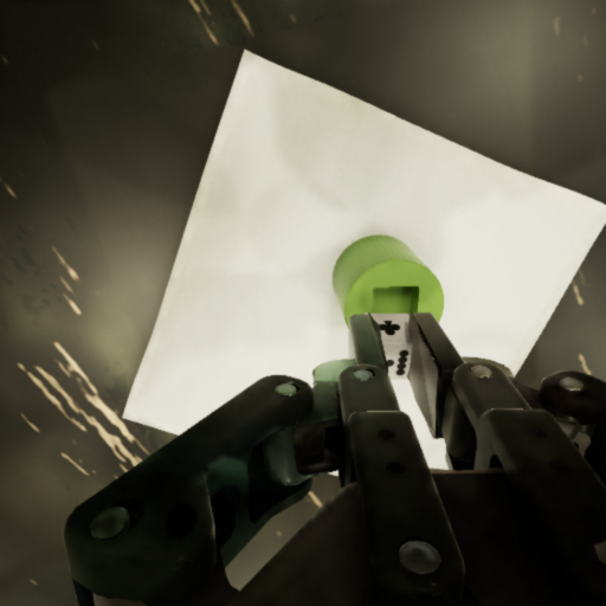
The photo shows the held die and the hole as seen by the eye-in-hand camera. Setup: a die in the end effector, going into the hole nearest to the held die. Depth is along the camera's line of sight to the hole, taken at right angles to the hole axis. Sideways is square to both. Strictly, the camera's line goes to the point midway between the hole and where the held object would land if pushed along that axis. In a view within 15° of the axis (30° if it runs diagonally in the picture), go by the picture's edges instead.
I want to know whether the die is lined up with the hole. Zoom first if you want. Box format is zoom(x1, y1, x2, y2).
zoom(300, 270, 440, 410)
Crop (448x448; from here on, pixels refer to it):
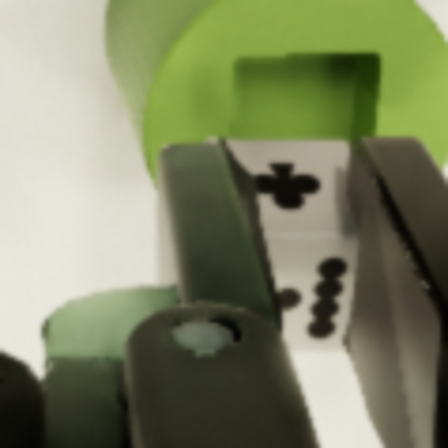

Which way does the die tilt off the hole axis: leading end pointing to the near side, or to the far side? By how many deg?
near side, 11 degrees

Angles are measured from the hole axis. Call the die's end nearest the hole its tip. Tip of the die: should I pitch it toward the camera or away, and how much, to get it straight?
Away, 11°

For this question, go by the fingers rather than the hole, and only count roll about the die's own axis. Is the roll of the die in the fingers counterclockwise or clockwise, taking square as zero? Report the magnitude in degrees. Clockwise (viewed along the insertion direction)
clockwise, 1 degree

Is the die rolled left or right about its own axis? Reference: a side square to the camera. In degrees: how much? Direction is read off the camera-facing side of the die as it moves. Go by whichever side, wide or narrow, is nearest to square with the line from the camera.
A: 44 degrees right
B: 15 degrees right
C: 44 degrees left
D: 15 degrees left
B

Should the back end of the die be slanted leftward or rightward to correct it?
It should be slanted rightward.

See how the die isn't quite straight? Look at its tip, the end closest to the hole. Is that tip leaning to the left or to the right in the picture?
Right

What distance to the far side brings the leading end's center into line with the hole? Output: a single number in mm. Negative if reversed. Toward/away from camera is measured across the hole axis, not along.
4

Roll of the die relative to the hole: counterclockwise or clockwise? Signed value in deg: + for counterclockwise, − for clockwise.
-1

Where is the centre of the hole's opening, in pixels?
(304, 124)

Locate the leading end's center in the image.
(265, 193)

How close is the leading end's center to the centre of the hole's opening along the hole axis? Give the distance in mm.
17 mm

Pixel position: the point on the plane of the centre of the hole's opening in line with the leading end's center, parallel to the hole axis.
(231, 126)

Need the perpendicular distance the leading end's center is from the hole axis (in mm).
9 mm
